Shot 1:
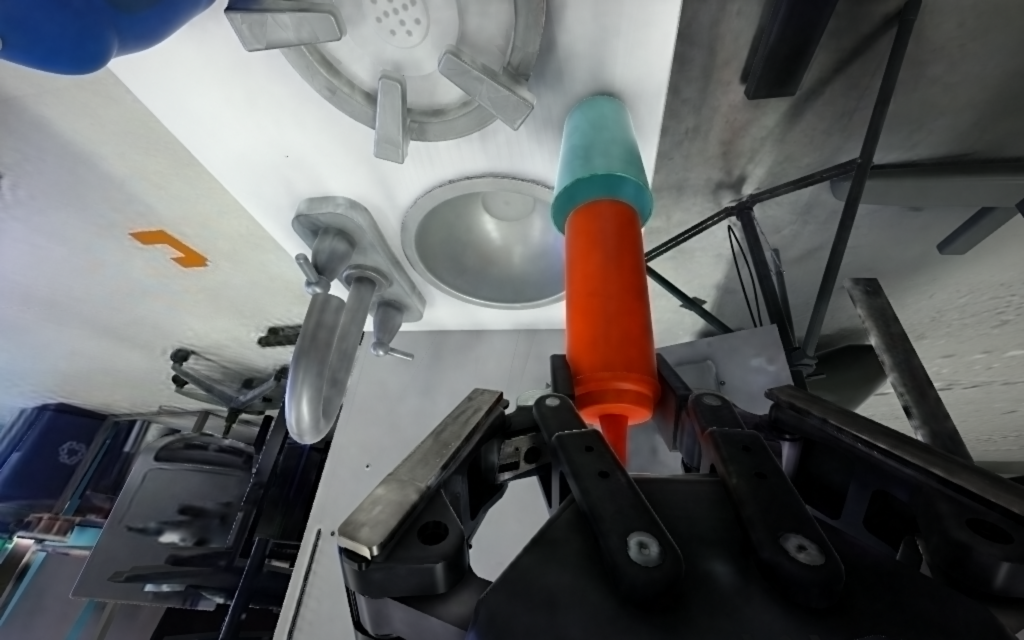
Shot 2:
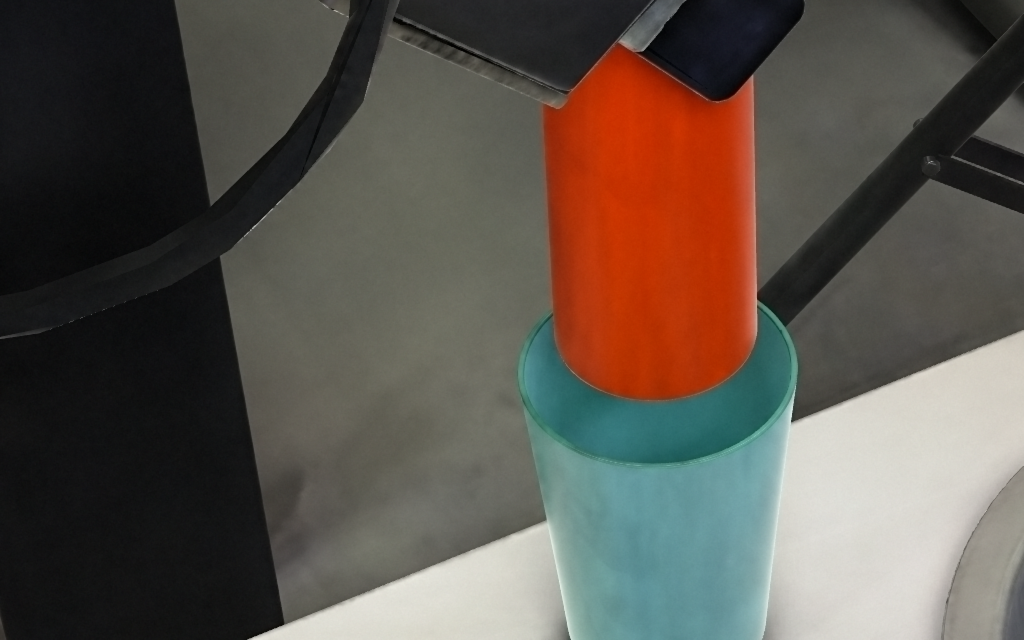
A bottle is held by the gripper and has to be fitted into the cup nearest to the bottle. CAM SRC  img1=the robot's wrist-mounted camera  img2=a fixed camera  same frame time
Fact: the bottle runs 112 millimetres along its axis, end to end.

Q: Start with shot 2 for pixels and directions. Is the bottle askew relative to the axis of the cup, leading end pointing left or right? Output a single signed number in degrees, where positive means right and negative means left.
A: -0.2
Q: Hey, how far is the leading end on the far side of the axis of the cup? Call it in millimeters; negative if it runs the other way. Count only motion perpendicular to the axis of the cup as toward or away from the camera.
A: 0.2
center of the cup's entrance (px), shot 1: [600, 213]
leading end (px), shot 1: [601, 224]
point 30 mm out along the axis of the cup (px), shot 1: [603, 261]
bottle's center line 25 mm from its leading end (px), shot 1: [604, 267]
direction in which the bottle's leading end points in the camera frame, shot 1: [0.06, -0.87, 0.49]
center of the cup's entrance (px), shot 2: [657, 366]
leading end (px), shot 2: [655, 333]
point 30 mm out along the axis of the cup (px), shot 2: [652, 239]
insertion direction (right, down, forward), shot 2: [0.06, 0.72, 0.69]
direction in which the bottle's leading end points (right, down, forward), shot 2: [0.05, 0.73, 0.68]
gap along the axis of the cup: 7.7 mm
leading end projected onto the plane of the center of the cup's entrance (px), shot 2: [656, 365]
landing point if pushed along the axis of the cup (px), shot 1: [601, 213]
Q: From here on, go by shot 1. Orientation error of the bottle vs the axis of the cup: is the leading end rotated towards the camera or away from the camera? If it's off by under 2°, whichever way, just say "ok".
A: ok
